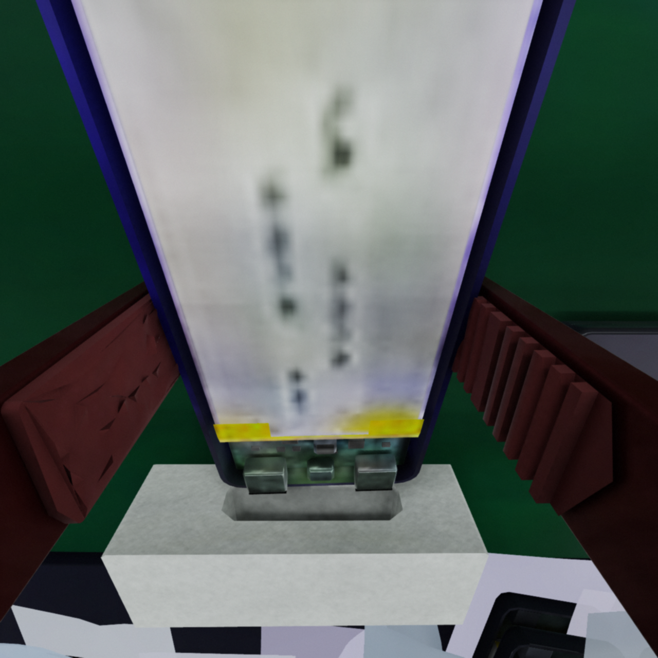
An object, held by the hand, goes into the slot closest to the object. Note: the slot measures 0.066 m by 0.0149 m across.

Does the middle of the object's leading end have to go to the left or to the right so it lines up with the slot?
Left

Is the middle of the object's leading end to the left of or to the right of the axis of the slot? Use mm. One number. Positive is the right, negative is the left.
+2.9

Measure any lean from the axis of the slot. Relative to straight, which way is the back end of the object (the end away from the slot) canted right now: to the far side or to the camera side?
Camera side

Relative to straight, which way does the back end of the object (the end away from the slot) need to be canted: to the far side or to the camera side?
Far side

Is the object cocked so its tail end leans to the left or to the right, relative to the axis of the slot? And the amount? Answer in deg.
Left, 1°

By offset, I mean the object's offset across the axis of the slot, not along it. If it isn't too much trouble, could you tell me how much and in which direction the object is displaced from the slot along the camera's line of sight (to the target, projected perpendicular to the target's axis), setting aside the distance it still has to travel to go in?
1.6 mm toward the camera

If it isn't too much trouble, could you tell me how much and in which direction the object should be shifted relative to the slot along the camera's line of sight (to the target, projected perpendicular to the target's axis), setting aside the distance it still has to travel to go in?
1.6 mm away from the camera

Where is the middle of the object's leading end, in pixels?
[320, 475]

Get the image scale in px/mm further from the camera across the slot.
2.4

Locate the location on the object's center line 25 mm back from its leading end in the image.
[320, 433]

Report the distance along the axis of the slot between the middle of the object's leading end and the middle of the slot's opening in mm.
15.5 mm

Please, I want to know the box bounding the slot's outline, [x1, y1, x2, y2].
[222, 484, 402, 520]

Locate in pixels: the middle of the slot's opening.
[312, 501]

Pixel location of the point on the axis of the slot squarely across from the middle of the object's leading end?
[312, 472]

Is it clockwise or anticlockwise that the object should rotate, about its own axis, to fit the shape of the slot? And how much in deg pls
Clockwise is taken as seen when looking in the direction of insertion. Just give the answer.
Clockwise, 1°

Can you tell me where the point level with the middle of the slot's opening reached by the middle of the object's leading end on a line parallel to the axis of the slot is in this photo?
[320, 505]

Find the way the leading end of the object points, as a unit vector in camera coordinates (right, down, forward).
[0.00, 0.79, 0.62]
